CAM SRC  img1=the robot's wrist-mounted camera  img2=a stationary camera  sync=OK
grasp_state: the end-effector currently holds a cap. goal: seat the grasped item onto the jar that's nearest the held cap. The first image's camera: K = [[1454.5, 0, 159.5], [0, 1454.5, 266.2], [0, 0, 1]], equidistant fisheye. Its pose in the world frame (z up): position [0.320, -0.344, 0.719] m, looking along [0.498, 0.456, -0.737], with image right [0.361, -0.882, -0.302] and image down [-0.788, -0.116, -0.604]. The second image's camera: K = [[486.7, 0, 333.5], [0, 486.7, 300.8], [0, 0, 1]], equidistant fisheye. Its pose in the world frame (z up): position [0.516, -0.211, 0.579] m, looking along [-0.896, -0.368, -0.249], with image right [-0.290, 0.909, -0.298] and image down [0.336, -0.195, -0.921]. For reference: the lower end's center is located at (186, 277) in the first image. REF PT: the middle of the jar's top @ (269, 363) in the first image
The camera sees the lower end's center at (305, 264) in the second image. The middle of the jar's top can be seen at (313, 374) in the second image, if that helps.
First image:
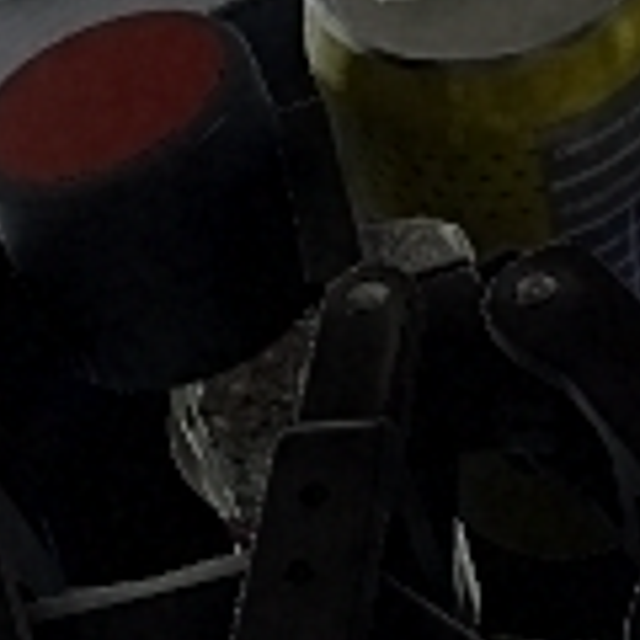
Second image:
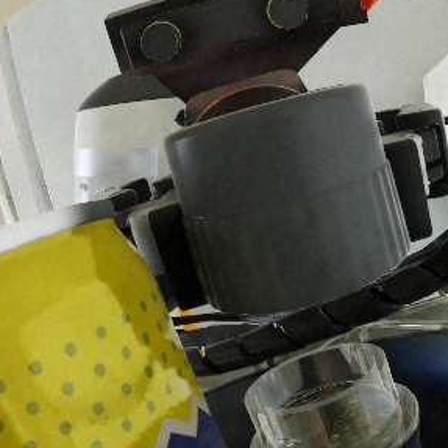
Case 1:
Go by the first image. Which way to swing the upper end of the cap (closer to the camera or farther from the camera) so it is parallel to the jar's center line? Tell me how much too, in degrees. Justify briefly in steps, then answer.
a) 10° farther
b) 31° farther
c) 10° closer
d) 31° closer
If it were straight, the cap would be seen about 42° from end-on
It's seen about 52° from end-on
Its upper end leans 52 - 42 = 10° farther from the camera, so its lower end points closer to the camera
Answer: c

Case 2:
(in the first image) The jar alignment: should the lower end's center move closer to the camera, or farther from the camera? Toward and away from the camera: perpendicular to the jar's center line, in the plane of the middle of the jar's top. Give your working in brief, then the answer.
The first image: lower end at (186, 277), jar at (269, 363)
The second image: lower end at (305, 264), jar at (313, 374)
Let g be the gap along the axis, d the offset away from the first image's camera, and s the offset to the right in the first image
s ≈ -5.9 mm
In the first image it looks 16.0 mm out along the axis: 0.6 g + 0.8 d + 0.02 s = 16.0
In the second image it looks 22.1 mm out along the axis: 0.93 g - 0.36 d - 0.08 s = 22.1
Solving: g = 24.1 mm, d = 2.1 mm
Answer: Closer

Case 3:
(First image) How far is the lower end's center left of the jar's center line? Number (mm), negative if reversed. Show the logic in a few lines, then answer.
Lower end at (186, 277), jar at (269, 363)
Gap along the axis ≈ 24.1 mm
Pushed straight on, it lands at (231, 369)
Its miss has a component of 37.6 px left
Scale that way ≈ 6.41 px/mm
Offset = 37.6 / 6.41 = 5.9 mm
Answer: 5.9

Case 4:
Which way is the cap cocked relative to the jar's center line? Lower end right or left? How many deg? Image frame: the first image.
0°

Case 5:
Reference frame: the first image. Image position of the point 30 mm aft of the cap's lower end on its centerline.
(110, 116)

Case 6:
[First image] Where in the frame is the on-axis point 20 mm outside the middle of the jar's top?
(235, 286)

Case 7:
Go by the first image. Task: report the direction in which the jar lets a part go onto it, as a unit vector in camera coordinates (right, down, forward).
[0.30, 0.60, 0.74]

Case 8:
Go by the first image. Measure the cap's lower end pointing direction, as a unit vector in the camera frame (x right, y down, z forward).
[0.35, 0.71, 0.61]

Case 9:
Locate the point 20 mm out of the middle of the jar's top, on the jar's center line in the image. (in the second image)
(284, 291)

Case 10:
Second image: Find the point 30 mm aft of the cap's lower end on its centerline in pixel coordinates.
(267, 123)

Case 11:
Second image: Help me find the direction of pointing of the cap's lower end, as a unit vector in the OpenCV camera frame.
[0.23, 0.88, 0.40]

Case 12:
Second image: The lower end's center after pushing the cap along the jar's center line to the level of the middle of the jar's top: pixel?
(340, 366)
